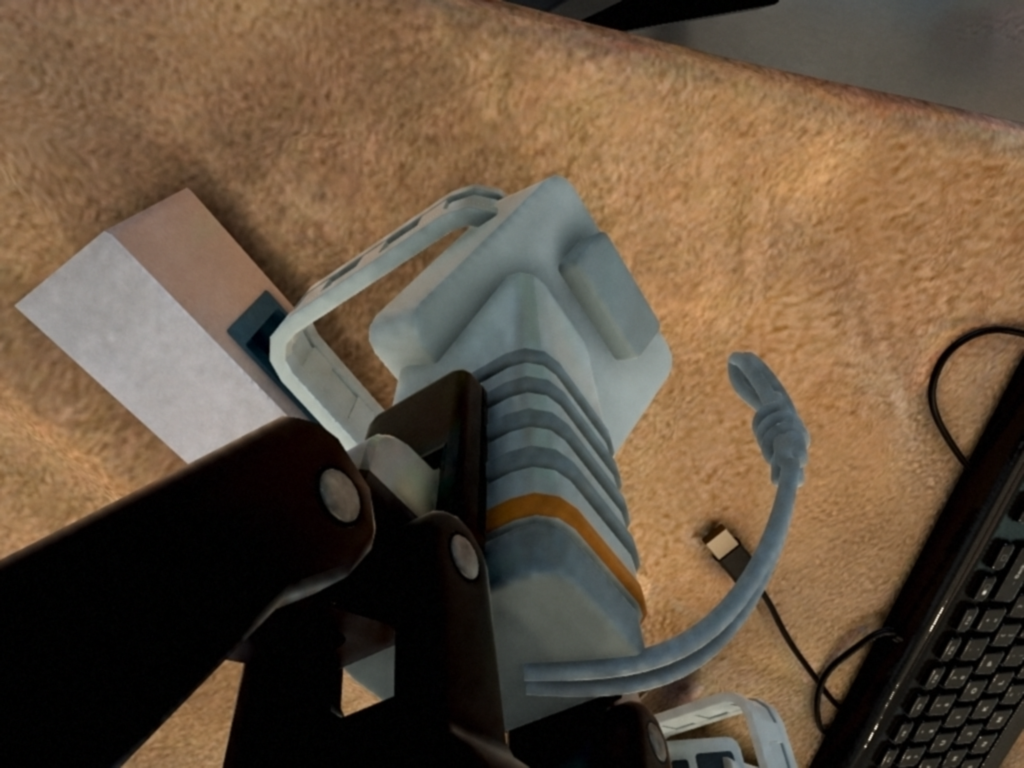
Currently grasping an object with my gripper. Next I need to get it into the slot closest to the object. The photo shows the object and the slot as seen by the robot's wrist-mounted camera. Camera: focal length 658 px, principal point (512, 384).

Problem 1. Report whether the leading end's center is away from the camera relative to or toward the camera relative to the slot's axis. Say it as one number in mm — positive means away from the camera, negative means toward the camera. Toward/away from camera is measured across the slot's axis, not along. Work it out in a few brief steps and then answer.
Leading end at (351, 422), slot at (347, 417)
Gap along the axis ≈ 6.3 mm
Pushed straight in, it lands at (335, 432)
Its miss has a component of 17.3 px toward the camera
Scale that way ≈ 1.78 px/mm
Offset = 17.3 / 1.78 = 9.7 mm
So: -9.7
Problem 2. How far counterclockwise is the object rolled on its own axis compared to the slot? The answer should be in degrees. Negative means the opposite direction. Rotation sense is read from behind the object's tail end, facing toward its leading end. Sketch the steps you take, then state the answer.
Across its leading end, its midline runs from (282, 345) to (413, 491)
Matched to the slot, that would run from (281, 346) to (413, 490)
So it's rolled about 0°
So: 0
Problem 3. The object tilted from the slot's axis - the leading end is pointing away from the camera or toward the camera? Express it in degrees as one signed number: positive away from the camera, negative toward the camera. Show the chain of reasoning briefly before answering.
Leading end at (351, 422)
50 mm back along its center line: (488, 342)
If it were straight, that would be at (487, 343)
The difference has a component of 1.2 px away from the camera
At about 1.12 px/mm, that's 1.2 / 1.12 = 1.1 mm
Its tail end leans asin(1.1 / 50) = 1° that way, so its leading end points toward the camera
So: -1
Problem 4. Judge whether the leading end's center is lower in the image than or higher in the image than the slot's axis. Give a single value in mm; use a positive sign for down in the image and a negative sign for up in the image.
2.1
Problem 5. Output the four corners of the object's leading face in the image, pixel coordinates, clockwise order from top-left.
(295, 327), (419, 467), (406, 517), (266, 366)
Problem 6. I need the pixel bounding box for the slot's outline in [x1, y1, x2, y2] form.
[244, 307, 426, 523]
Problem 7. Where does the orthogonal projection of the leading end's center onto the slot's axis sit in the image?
(362, 408)
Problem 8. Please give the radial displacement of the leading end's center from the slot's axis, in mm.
10.0 mm
